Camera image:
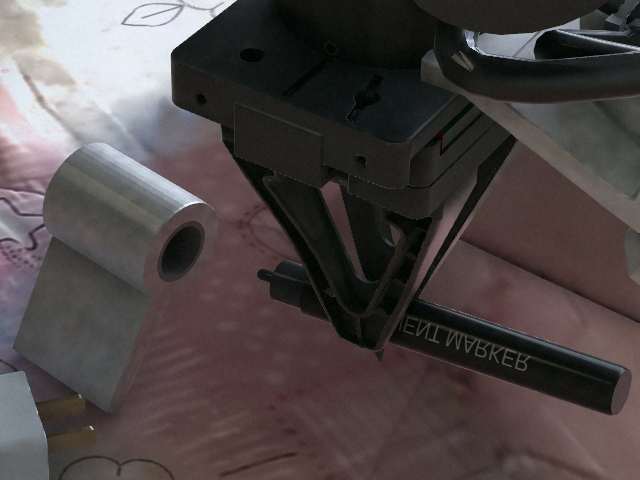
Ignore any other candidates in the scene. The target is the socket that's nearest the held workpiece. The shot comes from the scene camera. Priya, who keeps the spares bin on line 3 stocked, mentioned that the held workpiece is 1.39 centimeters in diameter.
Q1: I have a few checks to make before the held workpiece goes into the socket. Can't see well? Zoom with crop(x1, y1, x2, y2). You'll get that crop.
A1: crop(120, 150, 370, 400)
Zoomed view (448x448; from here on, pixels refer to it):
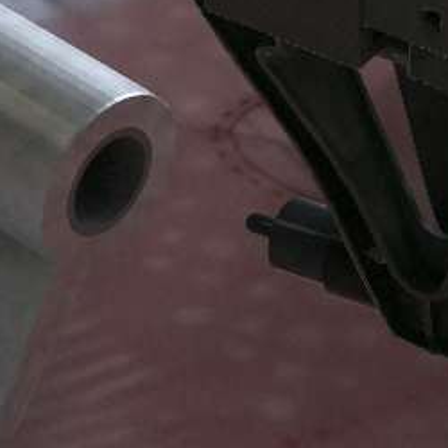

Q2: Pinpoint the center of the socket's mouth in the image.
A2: (109,182)

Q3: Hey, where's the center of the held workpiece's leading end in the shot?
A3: (246,220)

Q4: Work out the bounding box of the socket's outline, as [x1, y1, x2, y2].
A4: [74, 135, 144, 227]

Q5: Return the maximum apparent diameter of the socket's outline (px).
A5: 102 px

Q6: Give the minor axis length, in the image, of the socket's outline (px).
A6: 54 px

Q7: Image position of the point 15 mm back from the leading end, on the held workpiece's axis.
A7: (328,247)

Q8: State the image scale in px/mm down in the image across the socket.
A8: 6.4

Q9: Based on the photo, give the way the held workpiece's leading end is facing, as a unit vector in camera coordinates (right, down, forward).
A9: [-0.85, -0.27, 0.45]

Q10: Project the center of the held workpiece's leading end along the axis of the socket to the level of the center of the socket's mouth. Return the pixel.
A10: (134,152)

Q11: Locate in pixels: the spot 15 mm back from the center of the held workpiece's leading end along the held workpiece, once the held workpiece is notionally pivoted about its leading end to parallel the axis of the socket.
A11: (319,263)

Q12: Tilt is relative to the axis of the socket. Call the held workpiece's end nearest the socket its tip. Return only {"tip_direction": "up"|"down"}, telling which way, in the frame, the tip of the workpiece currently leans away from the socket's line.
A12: {"tip_direction": "down"}

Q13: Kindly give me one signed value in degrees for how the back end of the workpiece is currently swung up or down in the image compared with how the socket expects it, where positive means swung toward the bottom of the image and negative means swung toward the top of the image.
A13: -11°

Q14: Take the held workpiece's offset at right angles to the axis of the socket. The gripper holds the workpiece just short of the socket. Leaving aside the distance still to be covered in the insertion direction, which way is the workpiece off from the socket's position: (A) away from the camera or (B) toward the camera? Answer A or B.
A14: A

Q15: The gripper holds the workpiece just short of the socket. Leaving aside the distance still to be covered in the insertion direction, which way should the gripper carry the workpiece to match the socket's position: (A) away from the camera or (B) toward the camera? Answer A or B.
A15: B

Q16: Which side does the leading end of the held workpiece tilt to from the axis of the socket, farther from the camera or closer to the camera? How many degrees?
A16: closer, 1°
